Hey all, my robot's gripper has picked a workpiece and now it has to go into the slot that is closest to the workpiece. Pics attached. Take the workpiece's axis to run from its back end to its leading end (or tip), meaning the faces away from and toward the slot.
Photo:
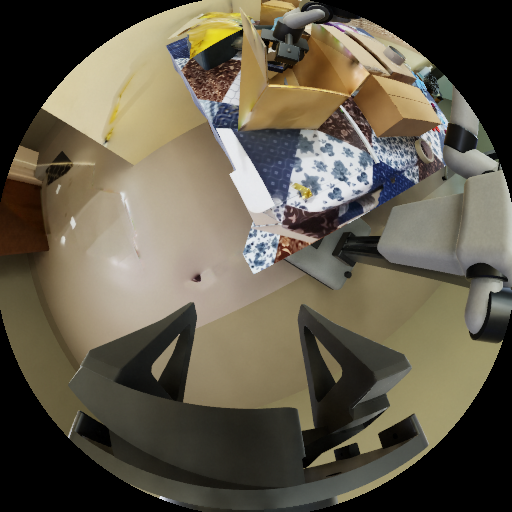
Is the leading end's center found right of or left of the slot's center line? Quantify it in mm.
Hard to tell from this view: somewhere between 8.0 mm left and 3.0 mm right. A closer look or another angle would help.
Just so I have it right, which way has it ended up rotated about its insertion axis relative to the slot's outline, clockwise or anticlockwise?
Clockwise
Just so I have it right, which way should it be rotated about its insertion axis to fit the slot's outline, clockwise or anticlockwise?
Anticlockwise
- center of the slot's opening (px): x=271, y=63
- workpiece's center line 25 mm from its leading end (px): x=272, y=69
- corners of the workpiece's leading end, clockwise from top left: x=263, y=62, x=282, y=66, x=281, y=70, x=262, y=66
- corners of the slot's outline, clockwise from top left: x=261, y=61, x=281, y=61, x=280, y=65, x=261, y=65
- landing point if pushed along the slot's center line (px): x=271, y=63
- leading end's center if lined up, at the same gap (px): x=272, y=66
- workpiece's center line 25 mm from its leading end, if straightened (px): x=274, y=71
